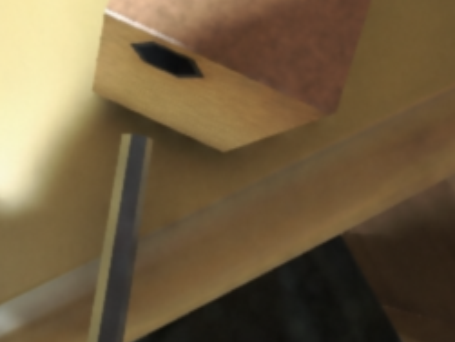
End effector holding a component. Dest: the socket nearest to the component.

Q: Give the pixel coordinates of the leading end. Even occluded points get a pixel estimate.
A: (137, 137)
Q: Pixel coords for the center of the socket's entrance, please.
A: (166, 60)
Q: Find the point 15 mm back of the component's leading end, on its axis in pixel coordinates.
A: (119, 250)
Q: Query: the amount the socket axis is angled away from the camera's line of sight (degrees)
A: 73
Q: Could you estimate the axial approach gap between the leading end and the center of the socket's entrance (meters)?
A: 0.0133
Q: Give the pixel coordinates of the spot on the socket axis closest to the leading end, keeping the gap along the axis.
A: (132, 139)
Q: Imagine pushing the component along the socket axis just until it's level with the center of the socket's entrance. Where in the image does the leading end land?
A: (173, 54)
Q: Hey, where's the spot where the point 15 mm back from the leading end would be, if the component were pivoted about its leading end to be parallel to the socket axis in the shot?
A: (92, 241)
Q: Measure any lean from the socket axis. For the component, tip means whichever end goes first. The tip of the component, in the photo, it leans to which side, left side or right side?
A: left
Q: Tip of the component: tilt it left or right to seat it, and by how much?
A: Right by 14°
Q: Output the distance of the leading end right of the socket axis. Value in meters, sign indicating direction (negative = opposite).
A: 0.0005
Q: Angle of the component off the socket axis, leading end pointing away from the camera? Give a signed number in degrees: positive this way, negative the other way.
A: 1
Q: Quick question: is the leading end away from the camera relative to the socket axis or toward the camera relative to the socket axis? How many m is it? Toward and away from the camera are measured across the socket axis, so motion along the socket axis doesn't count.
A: 0.0042 m toward
